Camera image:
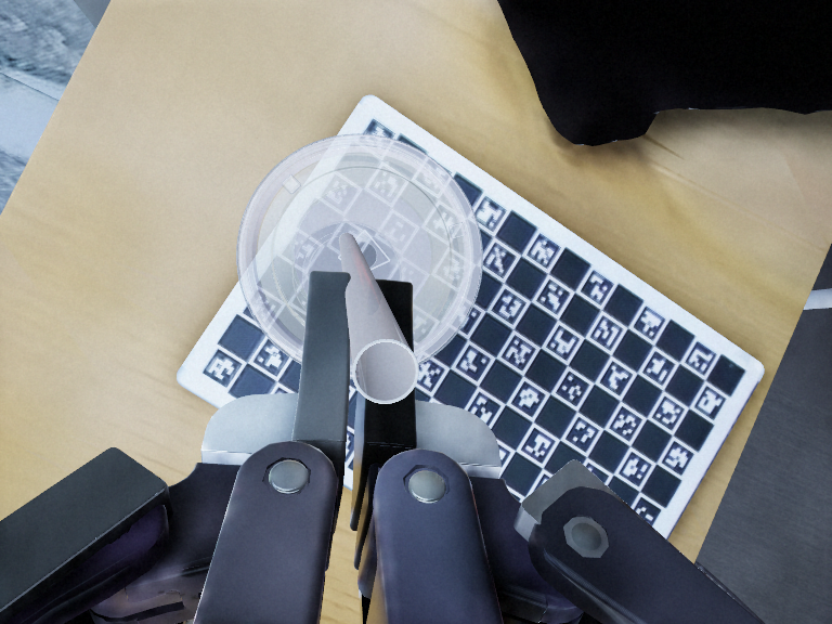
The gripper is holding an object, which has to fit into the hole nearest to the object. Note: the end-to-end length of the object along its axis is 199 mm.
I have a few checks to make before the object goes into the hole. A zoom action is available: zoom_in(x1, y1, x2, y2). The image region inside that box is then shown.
zoom_in(240, 160, 390, 310)
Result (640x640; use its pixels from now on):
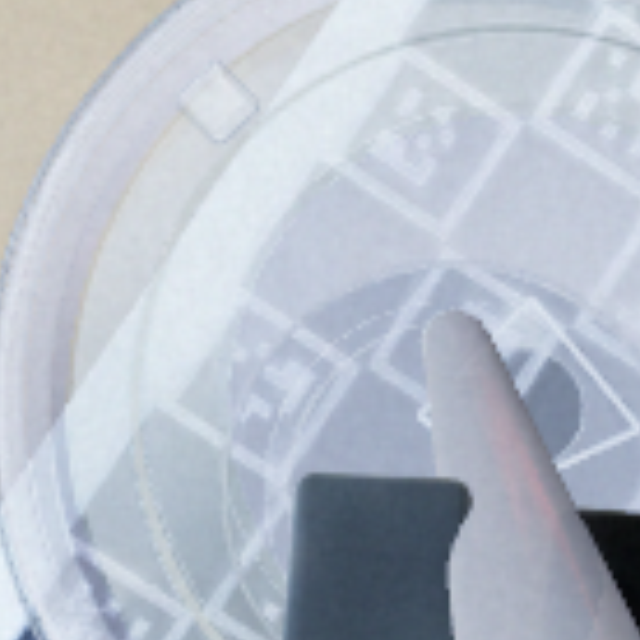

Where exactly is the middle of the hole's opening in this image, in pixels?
x=537, y=397

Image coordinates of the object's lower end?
x=456, y=343

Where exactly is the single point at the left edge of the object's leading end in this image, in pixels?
x=421, y=343

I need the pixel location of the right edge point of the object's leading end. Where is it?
x=492, y=344

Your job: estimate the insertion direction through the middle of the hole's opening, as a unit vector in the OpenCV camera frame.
[-0.12, 0.01, 0.99]

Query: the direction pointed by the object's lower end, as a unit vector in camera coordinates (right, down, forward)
[-0.11, -0.16, 0.98]

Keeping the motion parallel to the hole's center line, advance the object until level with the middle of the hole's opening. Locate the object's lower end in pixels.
x=448, y=376

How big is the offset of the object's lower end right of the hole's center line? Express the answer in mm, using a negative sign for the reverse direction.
-8.4

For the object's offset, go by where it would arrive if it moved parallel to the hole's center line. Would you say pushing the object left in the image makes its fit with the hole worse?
Yes

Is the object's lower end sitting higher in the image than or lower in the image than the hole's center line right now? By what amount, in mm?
1.9 mm higher

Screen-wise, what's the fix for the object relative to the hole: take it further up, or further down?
Take it further down on the screen.

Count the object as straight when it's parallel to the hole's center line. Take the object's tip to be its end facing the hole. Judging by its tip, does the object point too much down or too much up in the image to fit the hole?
up

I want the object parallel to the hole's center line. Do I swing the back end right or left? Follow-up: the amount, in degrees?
1 degree right

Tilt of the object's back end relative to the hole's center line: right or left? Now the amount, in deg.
1 degree left

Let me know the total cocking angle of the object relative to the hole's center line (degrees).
10
